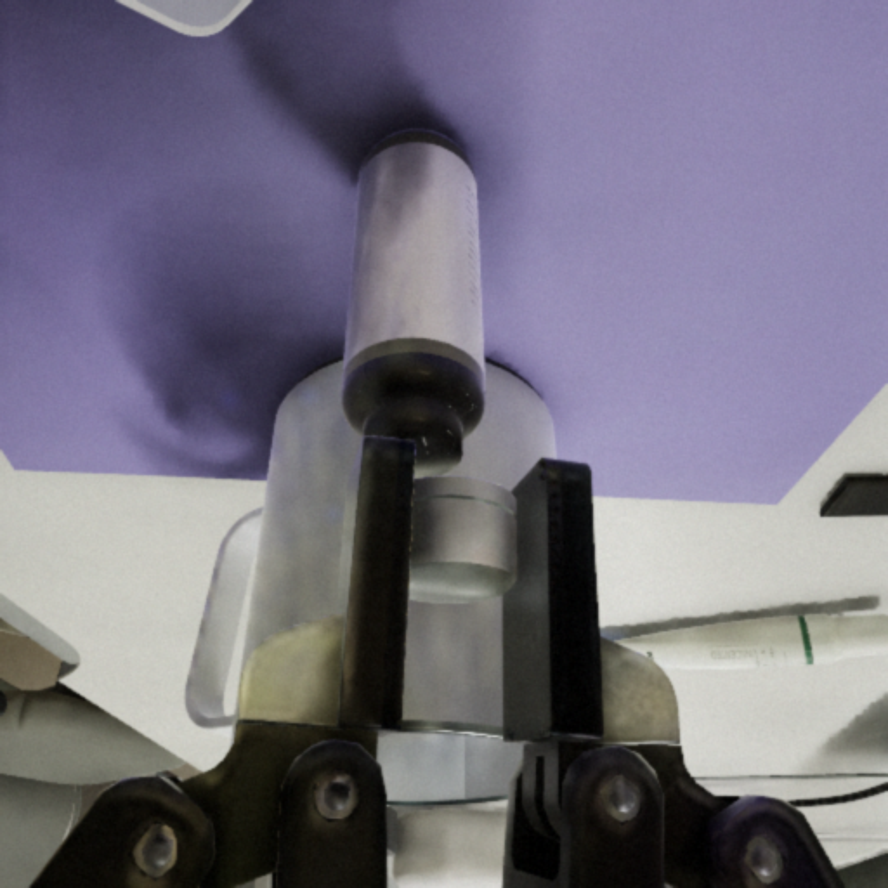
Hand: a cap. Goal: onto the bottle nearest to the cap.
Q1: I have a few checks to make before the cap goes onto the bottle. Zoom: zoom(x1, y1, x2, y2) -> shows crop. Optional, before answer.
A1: zoom(280, 310, 580, 610)
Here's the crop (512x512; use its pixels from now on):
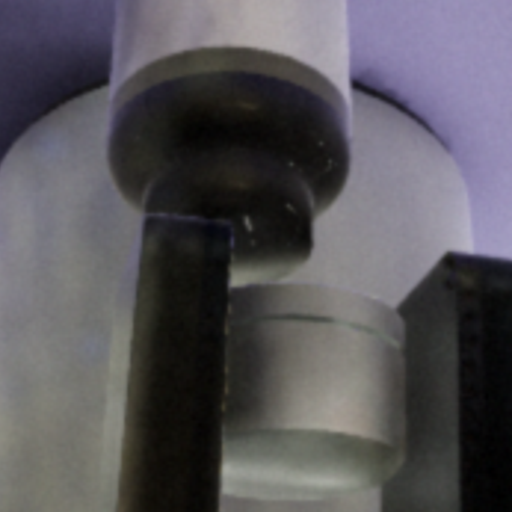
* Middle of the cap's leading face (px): [289, 328]
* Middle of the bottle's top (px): [227, 245]
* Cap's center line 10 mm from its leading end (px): [288, 431]
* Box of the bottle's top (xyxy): [140, 196, 312, 289]
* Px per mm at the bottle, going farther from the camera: 5.8
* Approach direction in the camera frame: [0.00, -0.83, 0.55]
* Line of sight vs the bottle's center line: 57.1 degrees
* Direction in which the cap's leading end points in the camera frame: [0.01, -0.89, 0.46]
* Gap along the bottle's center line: 7.1 mm
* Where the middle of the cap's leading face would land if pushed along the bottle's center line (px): [288, 264]
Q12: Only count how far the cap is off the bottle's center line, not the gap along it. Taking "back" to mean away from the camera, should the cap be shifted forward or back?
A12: forward
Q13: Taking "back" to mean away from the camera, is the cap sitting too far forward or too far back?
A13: too far back
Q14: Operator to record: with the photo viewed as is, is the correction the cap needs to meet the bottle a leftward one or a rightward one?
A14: Leftward
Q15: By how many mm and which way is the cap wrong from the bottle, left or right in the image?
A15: 5.9 mm right
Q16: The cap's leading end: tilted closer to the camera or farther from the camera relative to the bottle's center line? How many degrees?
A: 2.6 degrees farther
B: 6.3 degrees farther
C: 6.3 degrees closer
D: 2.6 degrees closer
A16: C
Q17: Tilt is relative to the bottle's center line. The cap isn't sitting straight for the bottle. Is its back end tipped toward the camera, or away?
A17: Away
